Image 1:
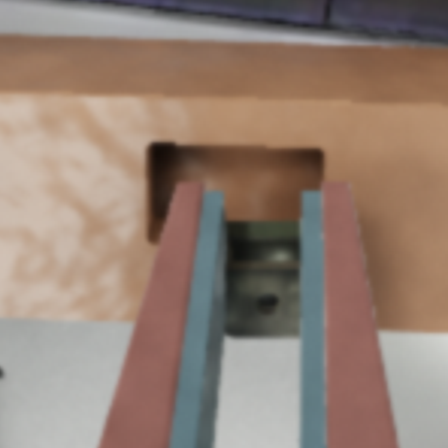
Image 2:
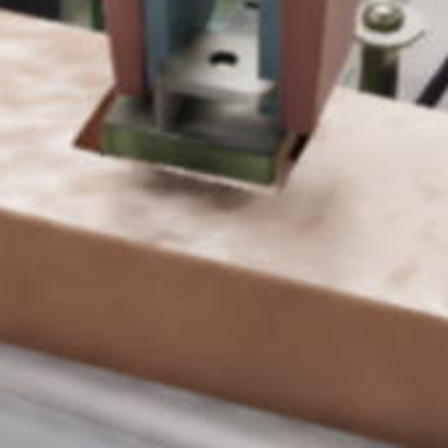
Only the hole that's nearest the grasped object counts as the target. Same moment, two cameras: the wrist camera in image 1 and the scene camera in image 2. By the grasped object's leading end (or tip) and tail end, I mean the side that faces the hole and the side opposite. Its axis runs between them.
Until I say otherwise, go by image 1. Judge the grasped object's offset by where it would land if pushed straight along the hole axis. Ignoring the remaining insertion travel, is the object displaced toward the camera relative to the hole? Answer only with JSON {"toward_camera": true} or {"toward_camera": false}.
{"toward_camera": false}
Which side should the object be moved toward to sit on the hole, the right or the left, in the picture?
left
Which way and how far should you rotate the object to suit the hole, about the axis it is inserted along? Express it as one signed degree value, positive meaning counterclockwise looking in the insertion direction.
-2.9°
